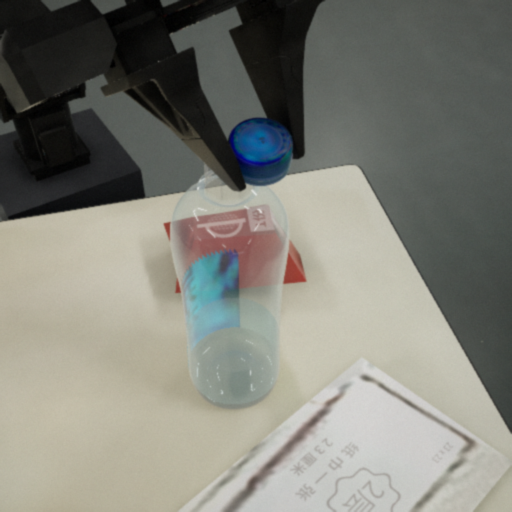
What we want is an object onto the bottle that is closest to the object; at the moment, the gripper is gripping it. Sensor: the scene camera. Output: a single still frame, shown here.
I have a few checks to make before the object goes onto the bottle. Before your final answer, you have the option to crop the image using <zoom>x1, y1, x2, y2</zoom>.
<zoom>140, 80, 320, 260</zoom>
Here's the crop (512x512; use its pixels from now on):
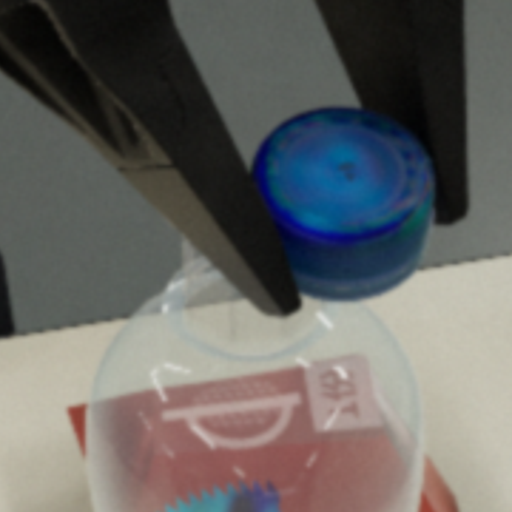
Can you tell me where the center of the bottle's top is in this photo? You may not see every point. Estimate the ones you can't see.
x=253, y=246
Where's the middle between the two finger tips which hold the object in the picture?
x=373, y=261
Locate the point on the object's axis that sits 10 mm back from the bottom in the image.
x=341, y=193
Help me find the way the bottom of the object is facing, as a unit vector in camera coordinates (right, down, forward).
[-0.04, 0.51, 0.86]
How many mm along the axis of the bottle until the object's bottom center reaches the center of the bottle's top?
6.0 mm
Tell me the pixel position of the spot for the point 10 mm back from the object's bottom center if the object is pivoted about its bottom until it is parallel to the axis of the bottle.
x=339, y=184
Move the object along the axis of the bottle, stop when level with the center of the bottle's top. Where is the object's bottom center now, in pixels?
x=338, y=257
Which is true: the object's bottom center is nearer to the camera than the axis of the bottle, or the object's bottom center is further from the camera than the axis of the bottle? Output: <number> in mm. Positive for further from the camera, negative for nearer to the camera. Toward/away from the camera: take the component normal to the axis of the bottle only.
-3.6
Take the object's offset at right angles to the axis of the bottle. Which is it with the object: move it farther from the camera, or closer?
Move it farther from the camera, 3.6 mm.
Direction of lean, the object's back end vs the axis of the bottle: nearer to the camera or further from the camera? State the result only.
Nearer
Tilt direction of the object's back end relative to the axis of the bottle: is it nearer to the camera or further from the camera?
Nearer
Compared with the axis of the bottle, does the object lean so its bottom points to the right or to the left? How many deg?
1° left
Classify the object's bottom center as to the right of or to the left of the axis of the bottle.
Right
